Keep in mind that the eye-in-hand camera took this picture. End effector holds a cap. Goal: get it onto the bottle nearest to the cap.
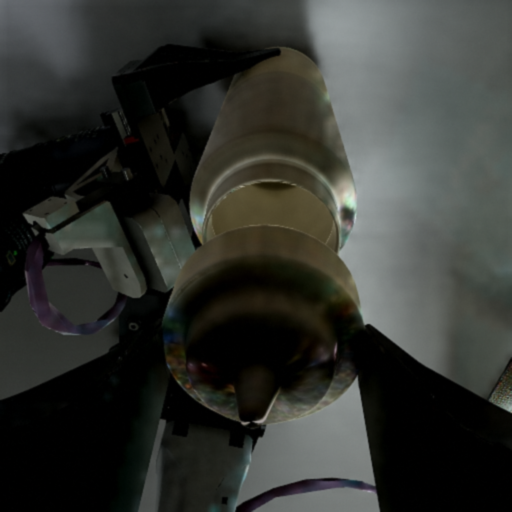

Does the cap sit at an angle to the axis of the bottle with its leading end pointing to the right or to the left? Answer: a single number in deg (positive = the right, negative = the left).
0
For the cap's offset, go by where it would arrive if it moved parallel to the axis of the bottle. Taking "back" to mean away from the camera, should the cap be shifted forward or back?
forward
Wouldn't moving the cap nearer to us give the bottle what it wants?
Yes
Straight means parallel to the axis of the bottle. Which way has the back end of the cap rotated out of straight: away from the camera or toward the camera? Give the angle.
Toward the camera, 5°
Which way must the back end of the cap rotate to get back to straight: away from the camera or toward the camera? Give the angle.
Away from the camera, 5°
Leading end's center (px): [265, 308]
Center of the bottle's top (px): [270, 243]
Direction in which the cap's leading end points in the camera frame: [0.05, -0.46, 0.89]
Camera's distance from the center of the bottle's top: 18.2 cm
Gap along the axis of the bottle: 35.0 mm
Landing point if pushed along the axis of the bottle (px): [268, 250]
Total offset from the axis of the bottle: 3.5 mm
